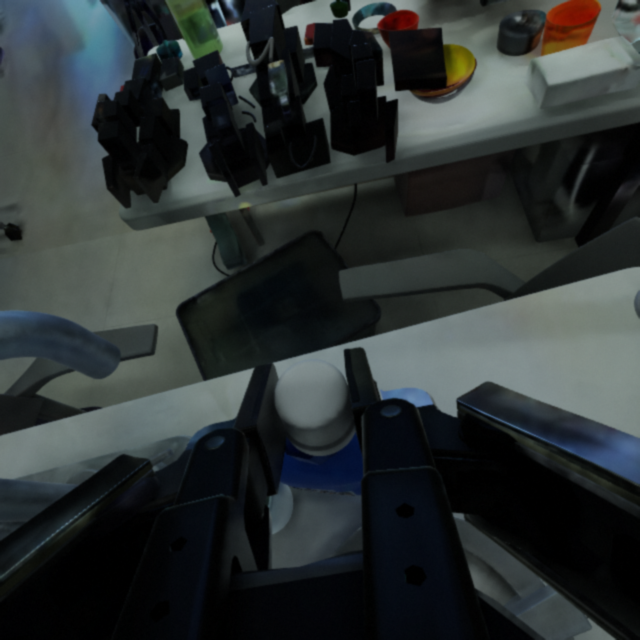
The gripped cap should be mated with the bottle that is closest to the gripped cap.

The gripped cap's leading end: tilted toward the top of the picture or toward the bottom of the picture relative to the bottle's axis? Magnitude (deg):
6° down
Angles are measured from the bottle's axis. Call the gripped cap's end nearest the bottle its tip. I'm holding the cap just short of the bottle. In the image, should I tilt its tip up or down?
Up
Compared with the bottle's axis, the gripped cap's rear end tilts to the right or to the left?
right
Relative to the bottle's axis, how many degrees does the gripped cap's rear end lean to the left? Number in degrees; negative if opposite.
-3
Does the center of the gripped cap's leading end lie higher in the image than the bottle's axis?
yes
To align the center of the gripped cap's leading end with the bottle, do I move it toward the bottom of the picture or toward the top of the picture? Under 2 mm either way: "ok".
down
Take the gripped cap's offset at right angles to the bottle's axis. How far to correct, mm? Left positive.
6.3 mm
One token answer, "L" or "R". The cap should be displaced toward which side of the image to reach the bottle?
L
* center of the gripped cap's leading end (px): (320, 416)
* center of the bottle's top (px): (304, 428)
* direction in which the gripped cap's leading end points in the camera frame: [0.13, 0.53, 0.84]
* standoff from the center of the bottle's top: 3.3 mm
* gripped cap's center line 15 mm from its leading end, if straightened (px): (311, 406)
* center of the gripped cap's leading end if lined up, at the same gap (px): (302, 427)
